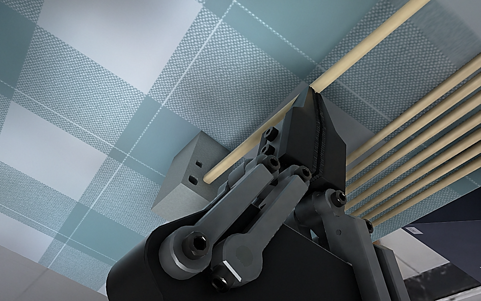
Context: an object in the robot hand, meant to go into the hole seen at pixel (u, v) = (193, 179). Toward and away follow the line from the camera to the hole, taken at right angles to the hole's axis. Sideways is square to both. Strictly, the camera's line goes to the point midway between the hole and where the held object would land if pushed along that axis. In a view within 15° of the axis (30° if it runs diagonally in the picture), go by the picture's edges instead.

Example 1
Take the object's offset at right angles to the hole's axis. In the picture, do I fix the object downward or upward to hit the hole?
Fix it upward in the picture.
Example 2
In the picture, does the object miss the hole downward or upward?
It misses downward in the picture.
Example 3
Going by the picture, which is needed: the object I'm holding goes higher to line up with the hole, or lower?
higher
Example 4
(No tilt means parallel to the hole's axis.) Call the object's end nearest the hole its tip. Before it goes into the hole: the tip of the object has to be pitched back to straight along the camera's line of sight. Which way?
Toward the lens
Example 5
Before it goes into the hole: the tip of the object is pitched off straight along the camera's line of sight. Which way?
Away from the lens
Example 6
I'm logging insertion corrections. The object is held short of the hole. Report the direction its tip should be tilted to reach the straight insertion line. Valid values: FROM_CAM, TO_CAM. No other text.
TO_CAM
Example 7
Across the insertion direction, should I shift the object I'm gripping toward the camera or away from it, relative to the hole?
I should shift it toward the camera.
